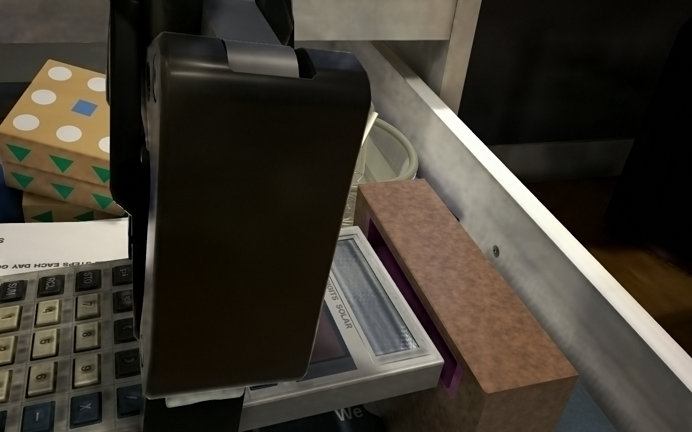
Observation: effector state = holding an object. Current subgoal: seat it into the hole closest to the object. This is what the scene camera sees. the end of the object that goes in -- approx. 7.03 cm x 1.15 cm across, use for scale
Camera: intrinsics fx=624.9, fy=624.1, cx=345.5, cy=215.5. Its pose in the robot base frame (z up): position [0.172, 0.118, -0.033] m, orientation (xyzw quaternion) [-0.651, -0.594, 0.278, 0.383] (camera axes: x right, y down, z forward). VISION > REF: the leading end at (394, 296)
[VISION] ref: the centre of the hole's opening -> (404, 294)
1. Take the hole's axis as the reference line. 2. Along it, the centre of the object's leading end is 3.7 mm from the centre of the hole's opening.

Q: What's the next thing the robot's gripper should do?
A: Roll the object 2.9° clockwise, as seen from its tail end. Then guide it straight in.

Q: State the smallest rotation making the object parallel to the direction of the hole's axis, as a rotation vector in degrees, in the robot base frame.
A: [-2, 0, -1]

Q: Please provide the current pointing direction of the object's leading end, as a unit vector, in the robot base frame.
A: [-0.18, 0.98, 0.03]
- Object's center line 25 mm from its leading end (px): (318, 310)
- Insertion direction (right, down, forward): [0.95, -0.09, 0.30]
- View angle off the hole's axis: 67.9°
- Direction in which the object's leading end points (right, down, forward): [0.95, -0.13, 0.30]
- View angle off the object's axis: 69.7°
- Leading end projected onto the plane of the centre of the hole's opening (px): (404, 295)
